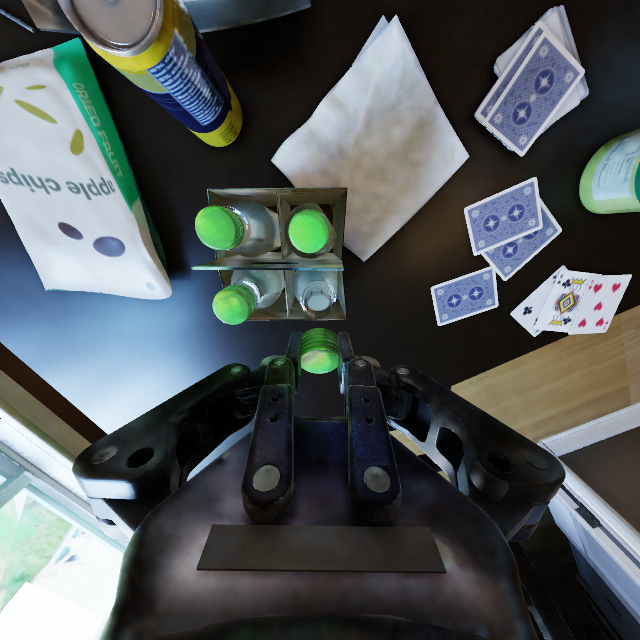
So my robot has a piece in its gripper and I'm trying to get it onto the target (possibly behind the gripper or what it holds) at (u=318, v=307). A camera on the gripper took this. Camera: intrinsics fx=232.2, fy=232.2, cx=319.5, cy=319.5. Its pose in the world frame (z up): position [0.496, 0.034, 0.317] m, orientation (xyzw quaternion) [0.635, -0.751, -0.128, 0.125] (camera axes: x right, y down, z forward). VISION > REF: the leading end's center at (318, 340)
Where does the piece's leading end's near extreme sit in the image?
(318, 327)
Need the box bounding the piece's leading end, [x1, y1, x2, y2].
[299, 327, 338, 352]
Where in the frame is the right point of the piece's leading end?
(338, 340)
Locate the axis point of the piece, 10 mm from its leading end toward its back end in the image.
(319, 353)
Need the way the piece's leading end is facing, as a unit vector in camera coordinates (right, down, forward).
[-0.03, -0.71, 0.71]
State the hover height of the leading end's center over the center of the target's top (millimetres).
15
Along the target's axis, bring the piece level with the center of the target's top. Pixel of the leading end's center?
(318, 331)
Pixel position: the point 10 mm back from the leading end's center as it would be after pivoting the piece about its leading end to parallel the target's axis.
(319, 347)
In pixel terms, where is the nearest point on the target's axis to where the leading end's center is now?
(319, 314)
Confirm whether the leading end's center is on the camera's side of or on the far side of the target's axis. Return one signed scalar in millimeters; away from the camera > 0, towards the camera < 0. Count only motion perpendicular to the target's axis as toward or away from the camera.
19
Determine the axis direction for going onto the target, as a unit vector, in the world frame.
[0.00, 0.00, -1.00]
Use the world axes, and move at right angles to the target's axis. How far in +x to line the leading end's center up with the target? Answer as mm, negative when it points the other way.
18
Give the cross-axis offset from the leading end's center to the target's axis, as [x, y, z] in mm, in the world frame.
[18.4, -3.1, 0.0]
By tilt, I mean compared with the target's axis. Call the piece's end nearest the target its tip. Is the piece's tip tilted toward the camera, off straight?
Yes.
